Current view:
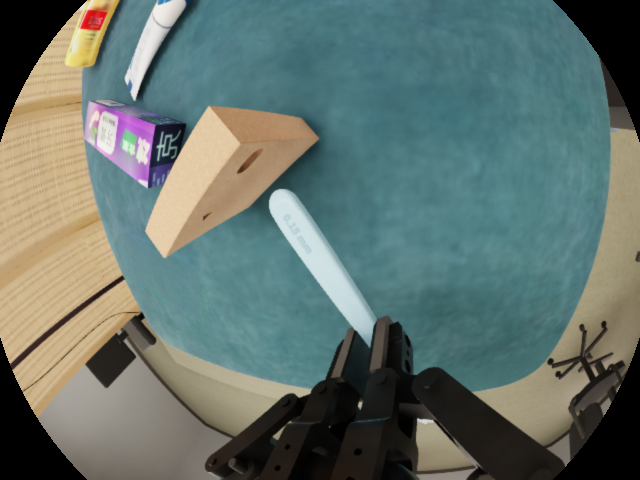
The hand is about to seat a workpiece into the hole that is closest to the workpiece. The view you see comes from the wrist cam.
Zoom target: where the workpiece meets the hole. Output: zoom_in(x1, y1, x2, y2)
zoom_in(170, 100, 360, 290)
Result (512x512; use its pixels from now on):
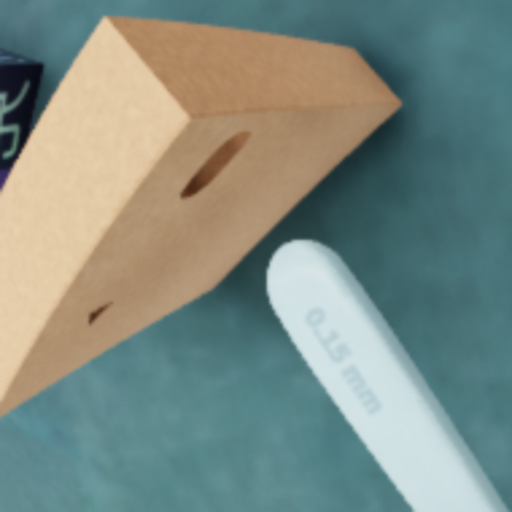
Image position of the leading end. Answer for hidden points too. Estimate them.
[283, 245]
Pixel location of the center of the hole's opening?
[214, 165]
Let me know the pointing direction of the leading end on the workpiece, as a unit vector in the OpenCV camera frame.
[-0.54, -0.83, -0.15]
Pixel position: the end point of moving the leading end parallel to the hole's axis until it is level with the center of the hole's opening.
[223, 174]
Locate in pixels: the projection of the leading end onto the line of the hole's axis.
[278, 241]
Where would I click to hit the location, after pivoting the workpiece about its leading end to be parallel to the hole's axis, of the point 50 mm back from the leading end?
[468, 467]
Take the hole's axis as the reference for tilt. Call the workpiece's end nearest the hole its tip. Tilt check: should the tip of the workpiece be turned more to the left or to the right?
left
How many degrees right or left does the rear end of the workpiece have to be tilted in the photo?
7° right.
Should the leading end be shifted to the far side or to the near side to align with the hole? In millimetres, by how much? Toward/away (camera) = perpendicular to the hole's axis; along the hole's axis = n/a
Near side, 7.1 mm
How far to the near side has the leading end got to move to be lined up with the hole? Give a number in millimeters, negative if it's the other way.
+7.1
